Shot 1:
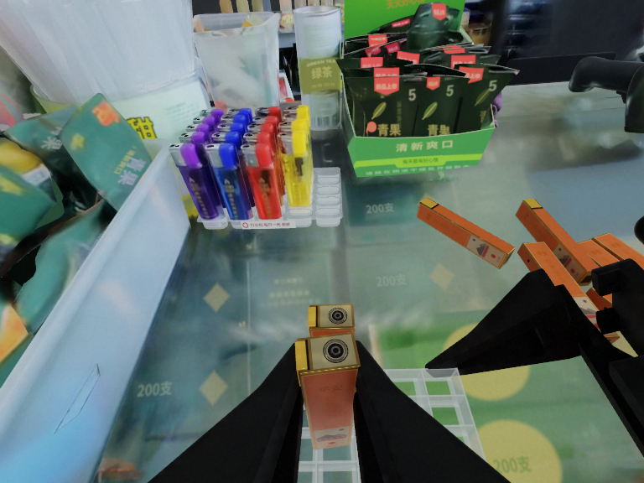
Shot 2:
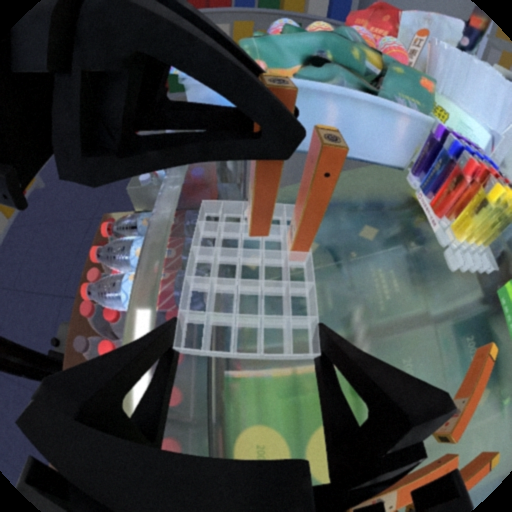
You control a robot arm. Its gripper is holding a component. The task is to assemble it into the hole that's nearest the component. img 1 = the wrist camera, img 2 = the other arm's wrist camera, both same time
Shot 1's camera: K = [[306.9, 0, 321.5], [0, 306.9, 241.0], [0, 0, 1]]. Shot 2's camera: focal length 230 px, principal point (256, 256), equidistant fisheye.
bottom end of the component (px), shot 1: (330, 433)
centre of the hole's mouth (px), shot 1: (336, 444)
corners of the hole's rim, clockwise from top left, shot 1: (317, 428), (354, 428), (357, 460), (317, 460)
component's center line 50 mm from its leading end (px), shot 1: (328, 393)
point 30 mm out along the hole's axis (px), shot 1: (335, 426)
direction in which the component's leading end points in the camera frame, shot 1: [0.03, 0.72, 0.69]
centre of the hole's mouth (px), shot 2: (252, 235)
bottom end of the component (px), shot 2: (257, 225)
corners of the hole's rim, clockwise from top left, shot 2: (242, 223), (263, 224), (263, 249), (240, 248)
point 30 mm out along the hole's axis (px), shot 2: (255, 198)
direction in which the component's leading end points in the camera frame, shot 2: [-0.08, 0.53, 0.84]
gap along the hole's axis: 7 mm
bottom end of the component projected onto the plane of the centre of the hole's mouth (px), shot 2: (256, 232)
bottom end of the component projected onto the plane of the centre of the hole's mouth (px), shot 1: (330, 437)
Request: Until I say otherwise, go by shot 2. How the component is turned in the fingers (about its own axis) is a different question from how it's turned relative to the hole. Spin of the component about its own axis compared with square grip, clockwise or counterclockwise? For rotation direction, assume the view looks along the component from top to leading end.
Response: counterclockwise
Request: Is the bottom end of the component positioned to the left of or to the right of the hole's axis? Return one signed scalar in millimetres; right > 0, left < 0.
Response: +3
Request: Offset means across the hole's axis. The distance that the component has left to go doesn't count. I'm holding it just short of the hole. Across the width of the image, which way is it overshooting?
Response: To the right.
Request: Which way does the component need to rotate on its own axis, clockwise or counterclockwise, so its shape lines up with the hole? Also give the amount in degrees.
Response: clockwise, 7 degrees
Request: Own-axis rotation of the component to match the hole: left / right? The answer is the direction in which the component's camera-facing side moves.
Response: left
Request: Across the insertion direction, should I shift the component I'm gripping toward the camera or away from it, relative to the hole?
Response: I should shift it toward the camera.
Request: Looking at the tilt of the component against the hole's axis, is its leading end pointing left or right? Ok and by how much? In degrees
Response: left, 1 degree
